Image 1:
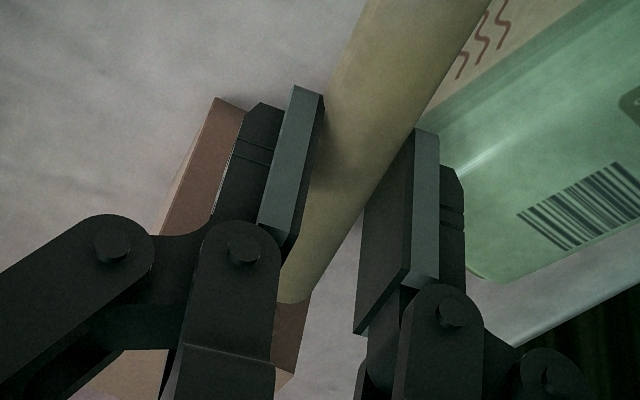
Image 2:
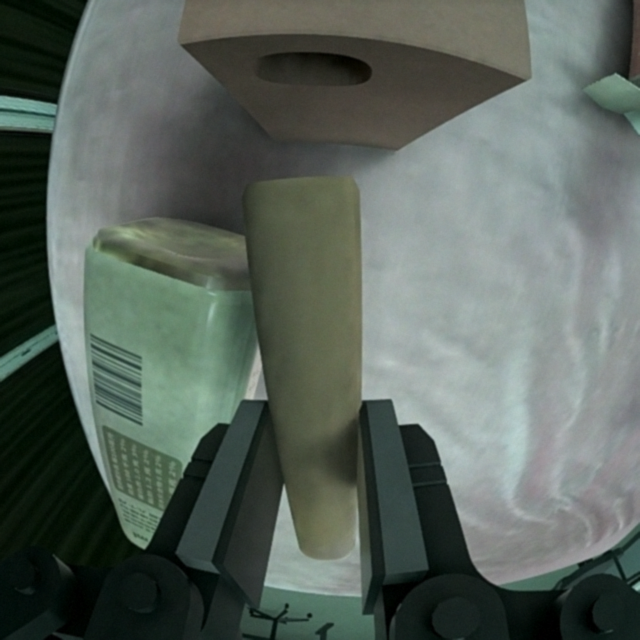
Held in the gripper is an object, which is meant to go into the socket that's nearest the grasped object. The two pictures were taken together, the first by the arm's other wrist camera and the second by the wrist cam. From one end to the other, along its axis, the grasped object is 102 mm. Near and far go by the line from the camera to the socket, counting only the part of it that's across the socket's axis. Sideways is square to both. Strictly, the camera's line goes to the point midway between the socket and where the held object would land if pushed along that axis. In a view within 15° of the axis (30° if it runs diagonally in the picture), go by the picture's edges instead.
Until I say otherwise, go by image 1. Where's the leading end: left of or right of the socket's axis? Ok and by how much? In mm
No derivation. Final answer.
0.5 mm right
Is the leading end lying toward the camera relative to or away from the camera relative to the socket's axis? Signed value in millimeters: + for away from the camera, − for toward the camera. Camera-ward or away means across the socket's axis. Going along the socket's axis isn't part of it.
0.0
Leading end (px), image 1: [276, 279]
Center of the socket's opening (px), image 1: [248, 311]
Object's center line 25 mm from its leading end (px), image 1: [308, 221]
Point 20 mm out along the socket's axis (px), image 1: [278, 275]
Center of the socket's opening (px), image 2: [311, 70]
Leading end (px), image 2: [299, 180]
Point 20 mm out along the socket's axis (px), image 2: [302, 190]
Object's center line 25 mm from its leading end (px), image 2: [310, 330]
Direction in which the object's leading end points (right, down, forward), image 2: [-0.05, -0.92, -0.38]
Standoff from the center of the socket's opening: 18.4 mm
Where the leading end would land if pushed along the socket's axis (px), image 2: [308, 70]
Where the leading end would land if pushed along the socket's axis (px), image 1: [250, 312]
